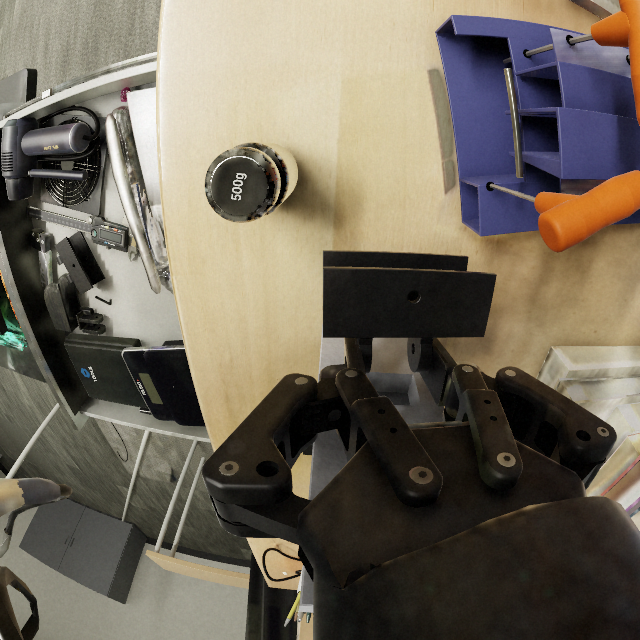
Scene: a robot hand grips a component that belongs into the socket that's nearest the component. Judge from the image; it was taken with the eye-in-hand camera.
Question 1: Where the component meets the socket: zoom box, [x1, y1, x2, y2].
[280, 250, 490, 460]
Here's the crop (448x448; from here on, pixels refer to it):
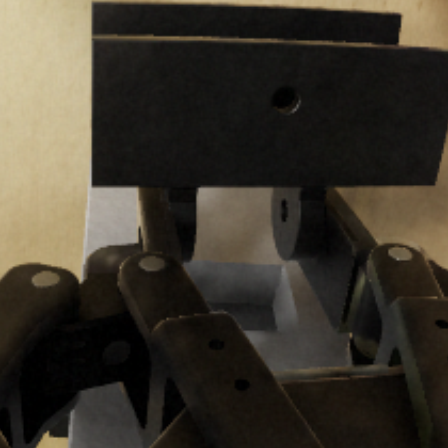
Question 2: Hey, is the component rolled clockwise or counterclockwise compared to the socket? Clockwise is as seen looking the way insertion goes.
counterclockwise
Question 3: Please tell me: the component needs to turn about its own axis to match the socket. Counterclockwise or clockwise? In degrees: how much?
2 degrees clockwise
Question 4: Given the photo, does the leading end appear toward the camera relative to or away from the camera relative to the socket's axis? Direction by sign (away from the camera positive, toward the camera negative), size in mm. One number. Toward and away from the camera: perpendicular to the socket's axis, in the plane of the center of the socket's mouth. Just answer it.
2
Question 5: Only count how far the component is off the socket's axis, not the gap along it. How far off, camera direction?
2 mm too far from the camera.
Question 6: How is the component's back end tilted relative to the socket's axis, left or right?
left
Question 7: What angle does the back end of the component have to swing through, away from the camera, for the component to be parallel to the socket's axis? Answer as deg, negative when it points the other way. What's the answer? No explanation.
-5
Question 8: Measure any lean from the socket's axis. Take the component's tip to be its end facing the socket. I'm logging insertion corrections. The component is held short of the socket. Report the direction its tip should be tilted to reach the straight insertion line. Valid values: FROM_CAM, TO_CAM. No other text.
FROM_CAM
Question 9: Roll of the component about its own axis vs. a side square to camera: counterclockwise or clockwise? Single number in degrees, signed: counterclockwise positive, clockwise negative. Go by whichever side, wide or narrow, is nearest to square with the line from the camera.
14
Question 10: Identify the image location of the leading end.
x=231, y=253
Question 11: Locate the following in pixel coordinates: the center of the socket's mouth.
x=223, y=294
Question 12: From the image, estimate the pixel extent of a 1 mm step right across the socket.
3.9
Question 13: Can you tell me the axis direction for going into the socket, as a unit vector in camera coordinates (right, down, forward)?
[-0.06, 0.85, 0.52]
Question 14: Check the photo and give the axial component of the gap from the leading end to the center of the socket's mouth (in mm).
11
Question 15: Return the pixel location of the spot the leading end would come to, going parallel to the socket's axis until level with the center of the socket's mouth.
x=223, y=288
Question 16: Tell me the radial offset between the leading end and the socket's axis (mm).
2
